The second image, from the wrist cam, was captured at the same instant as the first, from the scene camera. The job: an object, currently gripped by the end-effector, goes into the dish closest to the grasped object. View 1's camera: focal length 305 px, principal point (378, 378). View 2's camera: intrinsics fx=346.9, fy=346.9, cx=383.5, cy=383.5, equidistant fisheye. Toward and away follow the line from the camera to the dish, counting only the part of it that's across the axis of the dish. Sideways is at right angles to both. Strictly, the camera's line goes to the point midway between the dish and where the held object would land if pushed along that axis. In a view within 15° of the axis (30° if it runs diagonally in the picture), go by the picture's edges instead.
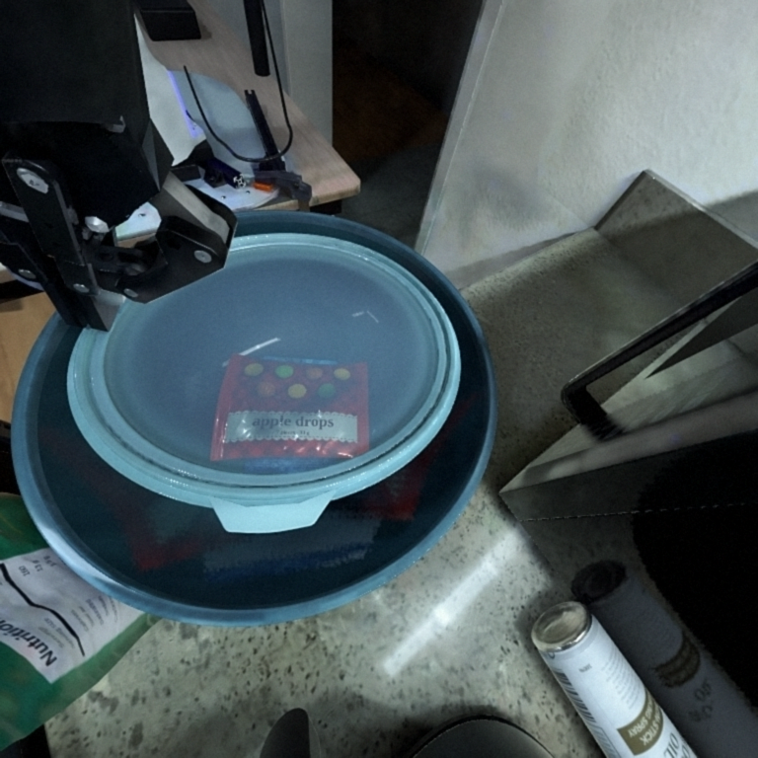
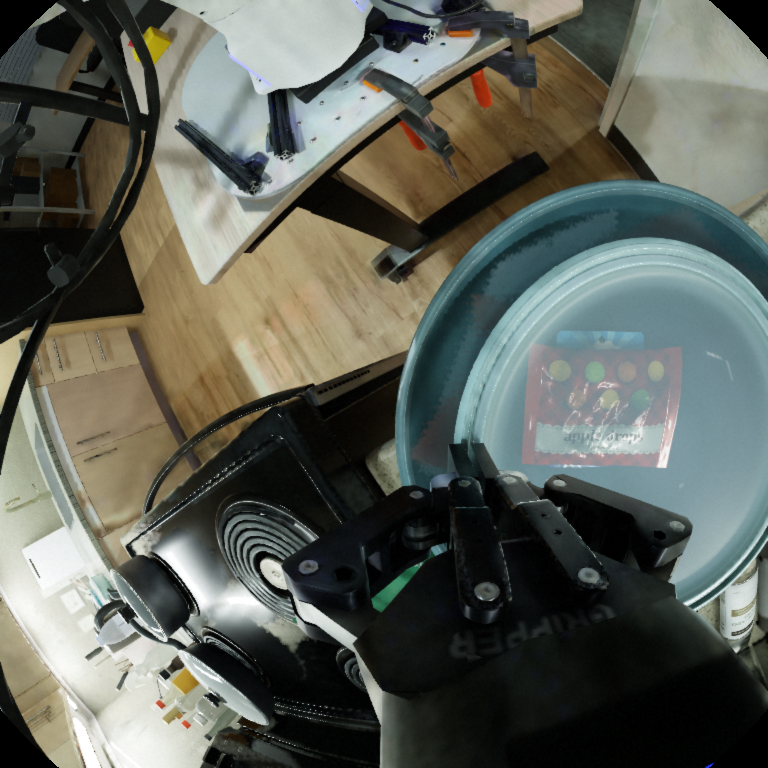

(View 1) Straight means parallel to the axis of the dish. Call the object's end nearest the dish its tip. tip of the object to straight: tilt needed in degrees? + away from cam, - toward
+11°

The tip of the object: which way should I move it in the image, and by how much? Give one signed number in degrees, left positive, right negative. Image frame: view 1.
-3°

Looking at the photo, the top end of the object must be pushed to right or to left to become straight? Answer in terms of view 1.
left

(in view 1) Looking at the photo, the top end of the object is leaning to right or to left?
right
